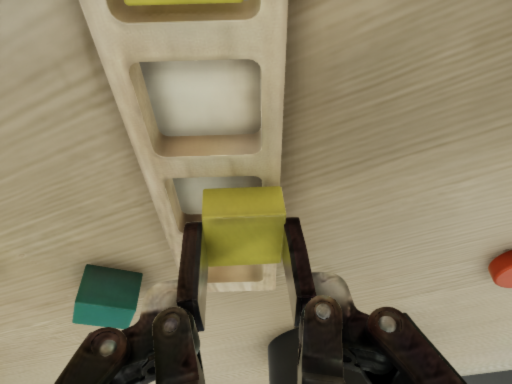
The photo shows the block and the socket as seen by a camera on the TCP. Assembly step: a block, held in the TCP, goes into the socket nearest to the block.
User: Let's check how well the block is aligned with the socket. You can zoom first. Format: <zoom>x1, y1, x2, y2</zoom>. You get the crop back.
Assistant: <zoom>140, 60, 450, 370</zoom>
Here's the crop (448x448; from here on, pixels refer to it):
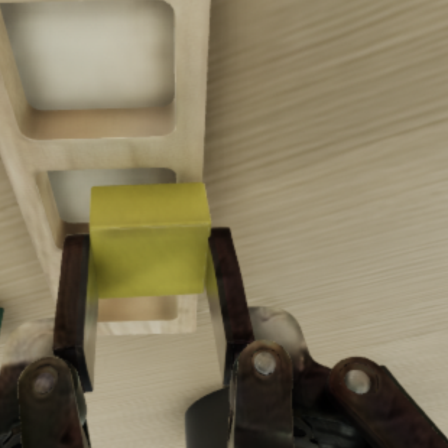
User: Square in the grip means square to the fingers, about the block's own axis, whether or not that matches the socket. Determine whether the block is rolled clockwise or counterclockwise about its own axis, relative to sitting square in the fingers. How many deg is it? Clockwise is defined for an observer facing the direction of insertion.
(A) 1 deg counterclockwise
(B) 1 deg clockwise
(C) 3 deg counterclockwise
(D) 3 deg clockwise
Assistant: D
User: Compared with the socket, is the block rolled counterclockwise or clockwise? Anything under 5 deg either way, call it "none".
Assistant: none
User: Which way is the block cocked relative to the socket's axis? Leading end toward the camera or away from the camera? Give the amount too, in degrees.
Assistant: 7 deg away
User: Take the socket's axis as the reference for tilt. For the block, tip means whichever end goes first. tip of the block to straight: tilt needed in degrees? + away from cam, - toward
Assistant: -7°
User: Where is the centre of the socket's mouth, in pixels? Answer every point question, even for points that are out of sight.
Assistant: (111, 213)
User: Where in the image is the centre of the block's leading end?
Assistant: (148, 220)
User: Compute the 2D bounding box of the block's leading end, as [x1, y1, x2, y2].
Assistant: [90, 180, 204, 256]
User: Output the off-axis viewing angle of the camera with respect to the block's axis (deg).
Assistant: 46
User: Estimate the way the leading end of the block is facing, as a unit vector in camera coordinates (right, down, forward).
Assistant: [-0.08, -0.68, 0.73]
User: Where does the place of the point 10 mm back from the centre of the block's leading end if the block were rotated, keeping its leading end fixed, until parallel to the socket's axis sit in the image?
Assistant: (148, 248)
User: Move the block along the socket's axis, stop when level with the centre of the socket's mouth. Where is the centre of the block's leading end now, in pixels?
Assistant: (148, 213)
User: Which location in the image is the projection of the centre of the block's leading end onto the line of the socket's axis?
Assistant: (111, 220)
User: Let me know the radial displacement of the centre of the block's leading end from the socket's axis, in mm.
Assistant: 10.9
